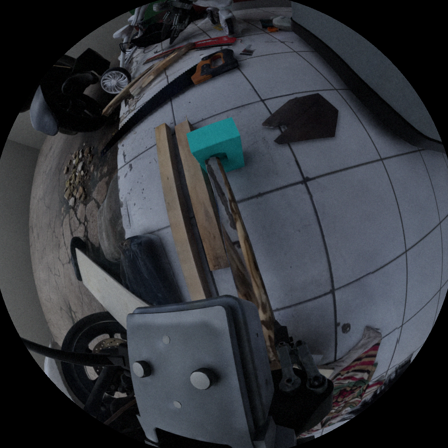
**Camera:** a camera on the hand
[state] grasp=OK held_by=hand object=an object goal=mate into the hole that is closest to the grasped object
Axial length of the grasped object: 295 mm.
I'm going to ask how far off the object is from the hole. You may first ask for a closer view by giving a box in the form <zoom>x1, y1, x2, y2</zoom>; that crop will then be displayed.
<zoom>160, 110, 290, 240</zoom>
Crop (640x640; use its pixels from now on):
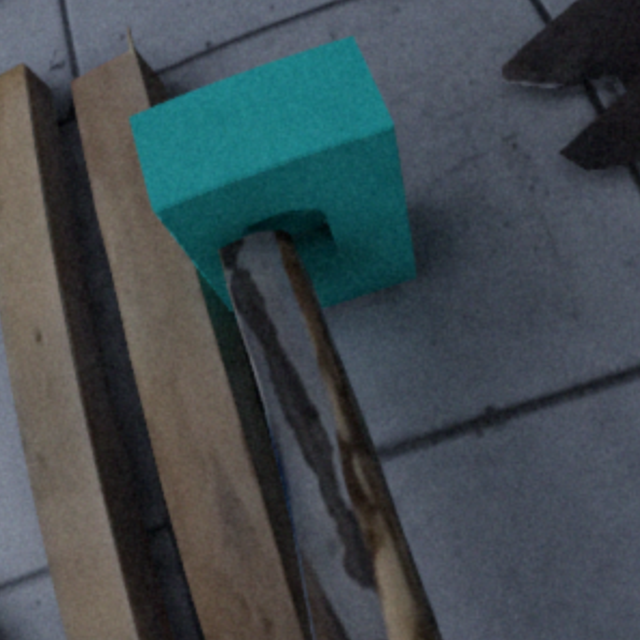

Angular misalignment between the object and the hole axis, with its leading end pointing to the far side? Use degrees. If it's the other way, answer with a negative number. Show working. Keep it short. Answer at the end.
If it were straight, the object would be seen about 62° from end-on
It's seen about 51° from end-on
Its back end leans 62 - 51 = 11° to the near side, so its leading end points to the far side
Final answer: 11

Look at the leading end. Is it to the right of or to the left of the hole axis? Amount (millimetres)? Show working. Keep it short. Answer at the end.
Leading end at [265, 267], hole at [291, 243]
Gap along the axis ≈ 4.9 mm
Pushed straight in, it lands at [261, 253]
Its miss has a component of 32.1 px left
Scale that way ≈ 3.4 px/mm
Offset = 32.1 / 3.4 = 9.4 mm
Final answer: Left, 9.4 mm

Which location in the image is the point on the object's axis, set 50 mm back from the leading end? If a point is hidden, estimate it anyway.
[311, 407]

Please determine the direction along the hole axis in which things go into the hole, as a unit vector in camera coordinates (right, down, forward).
[-0.28, -0.95, 0.12]

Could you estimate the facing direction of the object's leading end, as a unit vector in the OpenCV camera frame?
[-0.27, -0.91, 0.31]

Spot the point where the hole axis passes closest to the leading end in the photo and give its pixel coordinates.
[296, 256]

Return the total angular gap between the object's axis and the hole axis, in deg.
11 degrees
